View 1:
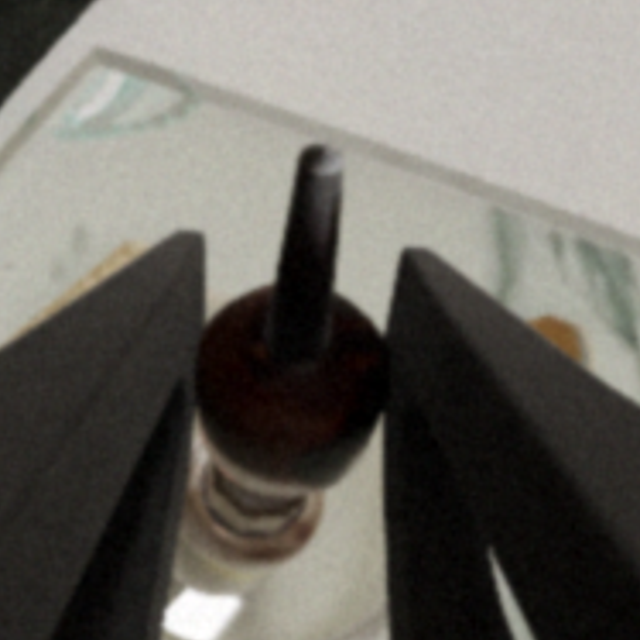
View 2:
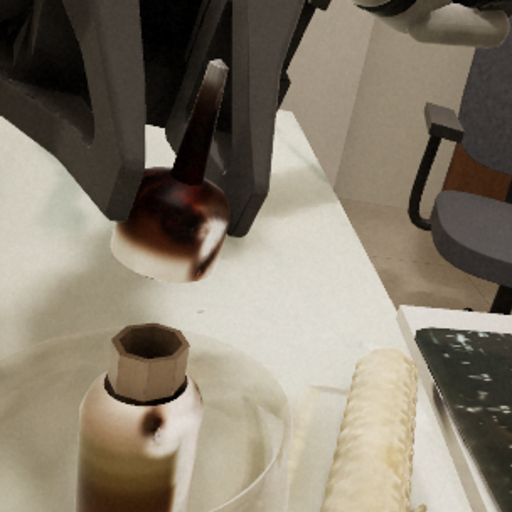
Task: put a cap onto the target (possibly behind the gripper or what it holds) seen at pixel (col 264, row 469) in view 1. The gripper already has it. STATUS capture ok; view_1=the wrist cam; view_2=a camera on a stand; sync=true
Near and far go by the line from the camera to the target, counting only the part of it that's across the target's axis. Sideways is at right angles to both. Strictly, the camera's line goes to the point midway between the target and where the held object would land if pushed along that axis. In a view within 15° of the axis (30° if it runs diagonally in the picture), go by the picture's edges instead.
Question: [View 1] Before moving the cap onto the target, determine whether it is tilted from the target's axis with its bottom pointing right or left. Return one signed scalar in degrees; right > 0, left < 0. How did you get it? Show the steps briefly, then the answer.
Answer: Bottom at (284,421)
30 mm back along its center line: (306,265)
If it were straight, that would be at (343,294)
The difference has a component of 45.6 px left
At about 12.08 px/mm, that's 45.6 / 12.08 = 3.8 mm
Its top leans asin(3.8 / 30) = 7° that way, so its bottom points right
=> 7
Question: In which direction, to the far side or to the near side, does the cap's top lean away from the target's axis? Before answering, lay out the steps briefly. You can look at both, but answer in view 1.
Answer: Bottom at (284,421)
30 mm back along its center line: (306,265)
If it were straight, that would be at (343,294)
The difference has a component of 13.0 px to the far side
At about 10.05 px/mm, that's 13.0 / 10.05 = 1.3 mm
Its top leans asin(1.3 / 30) = 2° that way, so its bottom points to the near side
=> Far side
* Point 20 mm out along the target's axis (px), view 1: (286,423)
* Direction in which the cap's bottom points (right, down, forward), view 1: [-0.06, 0.72, 0.69]
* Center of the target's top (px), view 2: (151,342)
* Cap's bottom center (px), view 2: (163,258)
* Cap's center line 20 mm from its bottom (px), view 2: (188,173)
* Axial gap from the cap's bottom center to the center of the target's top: 20.9 mm
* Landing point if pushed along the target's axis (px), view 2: (153,341)
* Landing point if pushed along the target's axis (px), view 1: (261,469)
